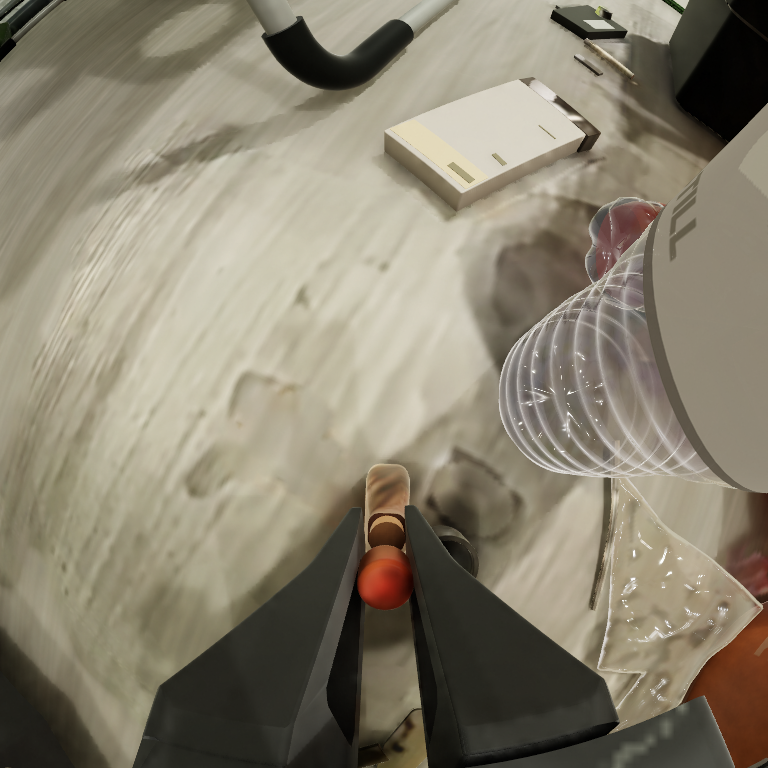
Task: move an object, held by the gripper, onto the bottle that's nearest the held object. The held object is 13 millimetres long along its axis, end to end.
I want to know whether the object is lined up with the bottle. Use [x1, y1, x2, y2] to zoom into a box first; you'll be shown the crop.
[340, 500, 460, 620]
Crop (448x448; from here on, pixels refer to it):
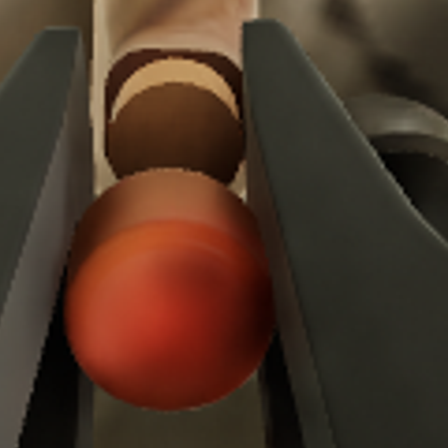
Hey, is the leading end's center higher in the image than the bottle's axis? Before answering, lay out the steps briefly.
Leading end at [168, 255], bottle at [175, 147]
Gap along the axis ≈ 6.4 mm
Pushed straight on, it lands at [168, 228]
Its miss has a component of 81.3 px down in the image
Scale that way ≈ 13.76 px/mm
Offset = 81.3 / 13.76 = 5.9 mm
Answer: No
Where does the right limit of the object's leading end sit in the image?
[266, 254]
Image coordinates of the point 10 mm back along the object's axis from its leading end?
[169, 305]
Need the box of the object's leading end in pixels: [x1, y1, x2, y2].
[70, 163, 266, 344]
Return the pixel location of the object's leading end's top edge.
[168, 163]
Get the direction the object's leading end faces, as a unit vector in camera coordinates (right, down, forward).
[0.00, 0.16, 0.99]
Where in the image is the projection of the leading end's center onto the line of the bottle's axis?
[175, 169]
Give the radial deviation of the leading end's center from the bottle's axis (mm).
5.9
